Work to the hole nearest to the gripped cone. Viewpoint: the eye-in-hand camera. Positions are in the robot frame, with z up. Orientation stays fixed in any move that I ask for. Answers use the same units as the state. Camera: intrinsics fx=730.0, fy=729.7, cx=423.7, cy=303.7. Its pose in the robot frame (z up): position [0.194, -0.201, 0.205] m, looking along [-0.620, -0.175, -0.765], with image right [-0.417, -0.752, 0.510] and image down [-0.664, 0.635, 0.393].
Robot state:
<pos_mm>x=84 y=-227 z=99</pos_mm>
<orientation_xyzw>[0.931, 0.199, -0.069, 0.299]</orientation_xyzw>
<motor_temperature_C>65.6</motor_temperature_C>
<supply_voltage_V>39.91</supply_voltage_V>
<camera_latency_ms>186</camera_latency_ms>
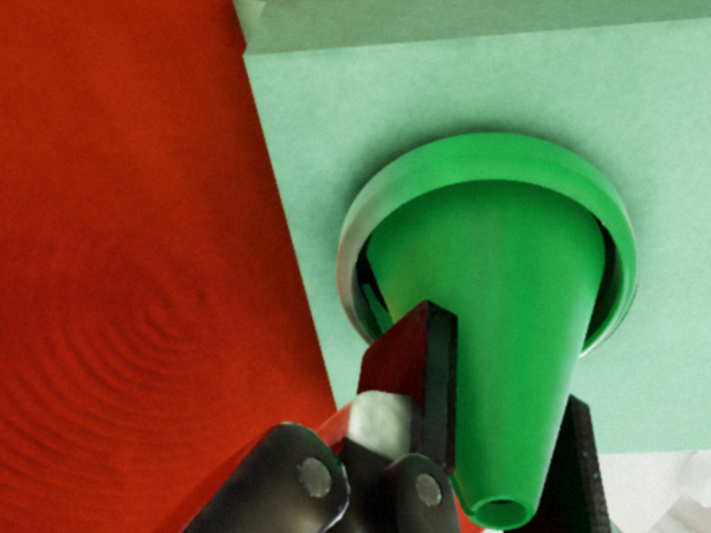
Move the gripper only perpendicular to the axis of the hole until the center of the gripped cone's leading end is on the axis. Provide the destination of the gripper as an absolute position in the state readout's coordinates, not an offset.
x=70 y=-225 z=98
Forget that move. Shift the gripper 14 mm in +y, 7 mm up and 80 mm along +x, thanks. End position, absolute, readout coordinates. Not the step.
x=164 y=-213 z=106
